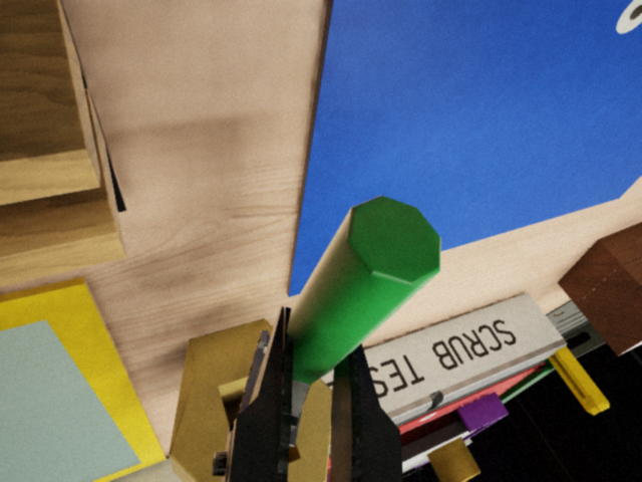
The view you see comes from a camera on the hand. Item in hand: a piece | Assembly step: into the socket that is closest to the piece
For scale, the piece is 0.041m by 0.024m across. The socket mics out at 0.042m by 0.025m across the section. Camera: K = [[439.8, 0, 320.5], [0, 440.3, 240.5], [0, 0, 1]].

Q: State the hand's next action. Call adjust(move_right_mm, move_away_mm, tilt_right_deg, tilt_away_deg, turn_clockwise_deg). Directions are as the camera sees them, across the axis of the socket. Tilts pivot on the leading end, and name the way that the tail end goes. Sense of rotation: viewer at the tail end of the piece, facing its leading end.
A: adjust(-2.7, -6.0, -7, 5, -33)
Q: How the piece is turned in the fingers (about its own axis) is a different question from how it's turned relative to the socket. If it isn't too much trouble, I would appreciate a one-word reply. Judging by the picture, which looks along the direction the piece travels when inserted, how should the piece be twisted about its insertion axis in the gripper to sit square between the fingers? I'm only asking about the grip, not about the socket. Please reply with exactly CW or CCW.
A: CCW
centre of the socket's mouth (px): (258, 421)
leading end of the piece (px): (275, 386)
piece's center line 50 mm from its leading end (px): (308, 346)
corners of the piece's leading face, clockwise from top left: (260, 332), (313, 347), (293, 447), (232, 432)
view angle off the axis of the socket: 17°
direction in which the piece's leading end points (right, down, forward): [-0.29, 0.52, 0.80]
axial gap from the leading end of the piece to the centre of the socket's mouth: 29 mm
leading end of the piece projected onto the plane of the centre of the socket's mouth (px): (268, 409)
